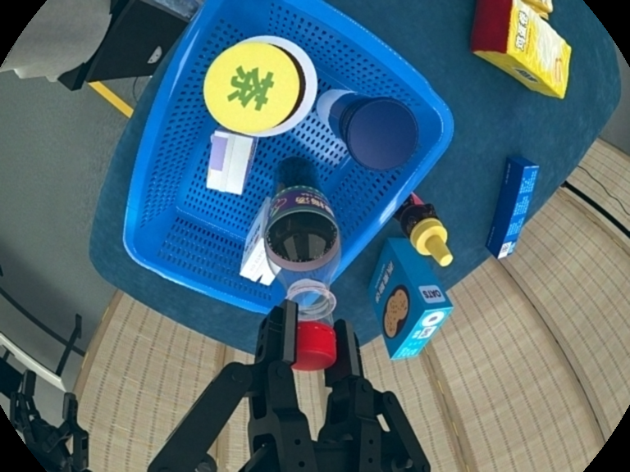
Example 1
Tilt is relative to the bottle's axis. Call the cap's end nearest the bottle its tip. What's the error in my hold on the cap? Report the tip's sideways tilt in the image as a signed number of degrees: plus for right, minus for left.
5°
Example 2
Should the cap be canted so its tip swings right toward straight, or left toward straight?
Left
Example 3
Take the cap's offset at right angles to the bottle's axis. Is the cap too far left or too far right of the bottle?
left
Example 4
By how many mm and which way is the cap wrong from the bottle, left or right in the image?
2.7 mm left
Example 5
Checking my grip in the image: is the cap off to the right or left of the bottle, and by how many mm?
Left, 2.7 mm
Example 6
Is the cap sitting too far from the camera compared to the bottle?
Yes
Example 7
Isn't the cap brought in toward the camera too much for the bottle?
No
